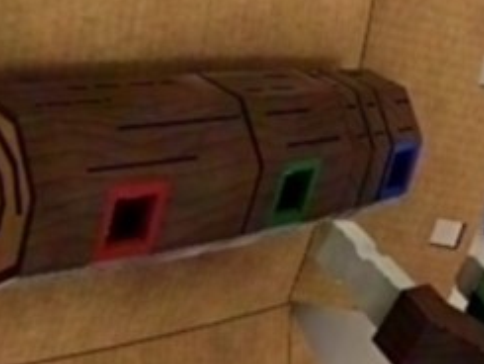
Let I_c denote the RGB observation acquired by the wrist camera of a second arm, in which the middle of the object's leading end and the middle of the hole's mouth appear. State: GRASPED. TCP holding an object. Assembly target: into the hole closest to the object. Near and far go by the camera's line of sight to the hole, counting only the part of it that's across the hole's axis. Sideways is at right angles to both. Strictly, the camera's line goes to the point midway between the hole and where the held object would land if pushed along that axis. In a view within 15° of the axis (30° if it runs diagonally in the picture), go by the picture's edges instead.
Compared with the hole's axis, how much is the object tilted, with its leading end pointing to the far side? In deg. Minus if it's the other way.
-3

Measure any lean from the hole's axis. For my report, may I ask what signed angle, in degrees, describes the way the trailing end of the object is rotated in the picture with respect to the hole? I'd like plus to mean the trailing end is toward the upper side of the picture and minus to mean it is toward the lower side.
-7°

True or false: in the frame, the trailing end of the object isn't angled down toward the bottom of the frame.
False

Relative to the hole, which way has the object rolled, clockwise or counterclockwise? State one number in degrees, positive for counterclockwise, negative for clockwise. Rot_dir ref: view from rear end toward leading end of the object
-6

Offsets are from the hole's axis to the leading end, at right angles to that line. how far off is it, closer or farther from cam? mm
closer, 3 mm

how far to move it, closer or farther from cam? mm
farther, 3 mm

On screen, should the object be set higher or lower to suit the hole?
higher

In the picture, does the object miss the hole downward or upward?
It misses downward in the picture.
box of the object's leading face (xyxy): [310, 217, 343, 249]
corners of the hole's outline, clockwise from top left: (287, 173), (313, 169), (300, 212), (274, 217)
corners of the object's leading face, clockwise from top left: (326, 218), (343, 217), (327, 247), (310, 249)
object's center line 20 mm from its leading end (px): (370, 277)
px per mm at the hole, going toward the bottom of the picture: 3.4
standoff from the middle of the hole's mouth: 20 mm
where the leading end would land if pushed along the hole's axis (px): (284, 201)
